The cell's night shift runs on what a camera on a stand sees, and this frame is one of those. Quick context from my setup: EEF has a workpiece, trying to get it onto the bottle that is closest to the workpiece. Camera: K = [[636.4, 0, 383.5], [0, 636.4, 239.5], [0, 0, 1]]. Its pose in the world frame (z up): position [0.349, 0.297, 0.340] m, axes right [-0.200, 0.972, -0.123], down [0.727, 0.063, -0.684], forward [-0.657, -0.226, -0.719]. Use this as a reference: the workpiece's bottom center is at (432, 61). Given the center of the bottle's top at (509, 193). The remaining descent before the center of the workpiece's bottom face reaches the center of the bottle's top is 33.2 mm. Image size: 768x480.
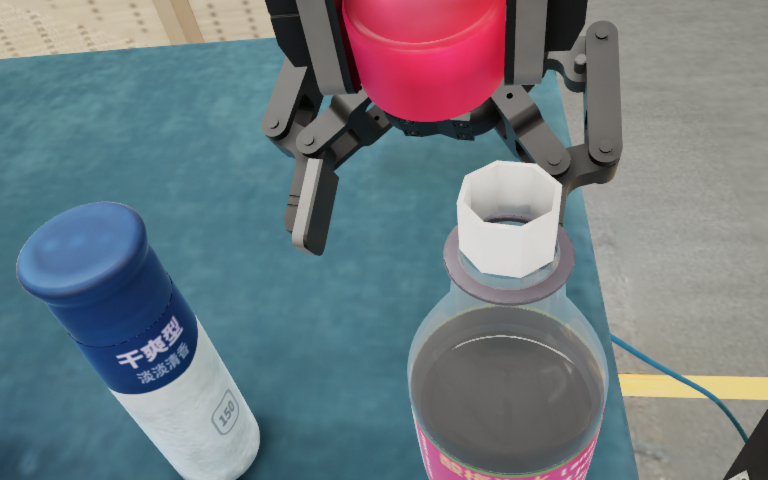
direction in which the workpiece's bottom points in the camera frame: [0.15, 0.44, 0.89]
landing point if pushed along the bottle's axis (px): (441, 184)
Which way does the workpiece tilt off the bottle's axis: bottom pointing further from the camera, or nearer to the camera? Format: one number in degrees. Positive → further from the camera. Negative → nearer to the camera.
17
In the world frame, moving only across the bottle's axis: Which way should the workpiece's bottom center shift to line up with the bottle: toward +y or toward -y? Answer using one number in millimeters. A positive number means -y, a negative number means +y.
-16
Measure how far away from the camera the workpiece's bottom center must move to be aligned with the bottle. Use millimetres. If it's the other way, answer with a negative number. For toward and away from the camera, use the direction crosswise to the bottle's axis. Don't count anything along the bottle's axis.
-4
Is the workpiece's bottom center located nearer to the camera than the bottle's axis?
no
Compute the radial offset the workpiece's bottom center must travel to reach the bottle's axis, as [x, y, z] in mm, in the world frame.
[2.2, 16.1, 0.0]
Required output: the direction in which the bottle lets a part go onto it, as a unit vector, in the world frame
[0.00, 0.00, -1.00]
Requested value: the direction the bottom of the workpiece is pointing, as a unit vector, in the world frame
[-0.29, -0.03, -0.96]
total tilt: 17°
